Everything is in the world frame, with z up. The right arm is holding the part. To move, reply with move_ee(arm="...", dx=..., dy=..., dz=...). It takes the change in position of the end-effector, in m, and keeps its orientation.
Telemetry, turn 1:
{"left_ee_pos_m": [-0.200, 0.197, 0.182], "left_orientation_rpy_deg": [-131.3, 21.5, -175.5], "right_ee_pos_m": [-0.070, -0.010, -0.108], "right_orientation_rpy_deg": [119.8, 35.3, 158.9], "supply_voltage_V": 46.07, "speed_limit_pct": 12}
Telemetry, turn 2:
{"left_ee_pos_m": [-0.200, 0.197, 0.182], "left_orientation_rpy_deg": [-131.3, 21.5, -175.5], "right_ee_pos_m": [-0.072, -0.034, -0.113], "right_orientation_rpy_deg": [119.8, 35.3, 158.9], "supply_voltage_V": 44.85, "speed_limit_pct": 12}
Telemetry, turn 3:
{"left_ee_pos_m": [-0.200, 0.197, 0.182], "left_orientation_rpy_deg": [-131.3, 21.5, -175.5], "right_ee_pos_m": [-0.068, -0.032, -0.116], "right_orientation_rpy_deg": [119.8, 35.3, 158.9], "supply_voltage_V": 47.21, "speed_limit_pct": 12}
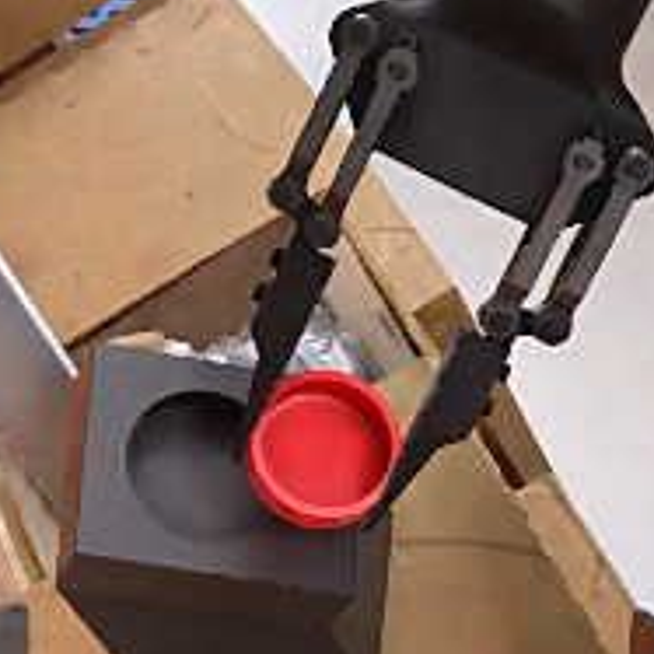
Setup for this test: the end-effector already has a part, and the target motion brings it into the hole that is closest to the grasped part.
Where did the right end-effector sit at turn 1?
[-0.070, -0.010, -0.108]
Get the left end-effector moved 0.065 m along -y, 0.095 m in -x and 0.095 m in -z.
move_ee(arm="left", dx=-0.095, dy=-0.065, dz=-0.095)
